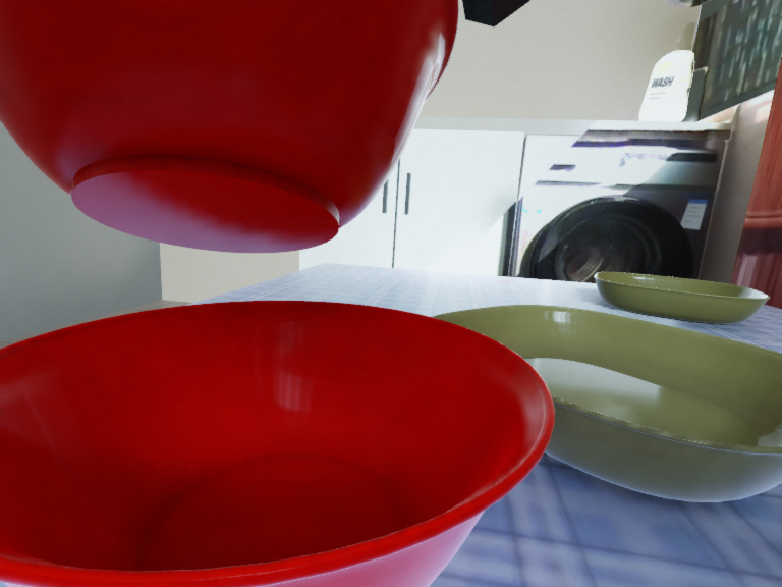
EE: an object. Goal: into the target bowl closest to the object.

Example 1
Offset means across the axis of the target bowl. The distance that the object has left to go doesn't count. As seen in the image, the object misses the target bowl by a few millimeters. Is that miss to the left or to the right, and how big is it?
To the left, 12.9 mm
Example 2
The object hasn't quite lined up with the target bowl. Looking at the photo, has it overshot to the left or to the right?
It has overshot to the left.
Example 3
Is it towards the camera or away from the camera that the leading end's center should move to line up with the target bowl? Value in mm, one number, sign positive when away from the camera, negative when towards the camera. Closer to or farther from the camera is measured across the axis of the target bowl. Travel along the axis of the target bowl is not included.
-14.8
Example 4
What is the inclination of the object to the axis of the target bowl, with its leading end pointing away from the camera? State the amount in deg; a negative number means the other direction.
-19
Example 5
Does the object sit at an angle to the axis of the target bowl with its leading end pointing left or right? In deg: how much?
Left, 3°
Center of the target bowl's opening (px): [282, 354]
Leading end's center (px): [221, 223]
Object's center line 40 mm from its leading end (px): [230, 67]
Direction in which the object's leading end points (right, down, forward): [0.01, 0.99, -0.15]
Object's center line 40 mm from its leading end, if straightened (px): [217, 33]
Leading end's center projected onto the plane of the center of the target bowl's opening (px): [223, 336]
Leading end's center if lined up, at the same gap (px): [283, 229]
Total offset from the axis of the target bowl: 19.6 mm
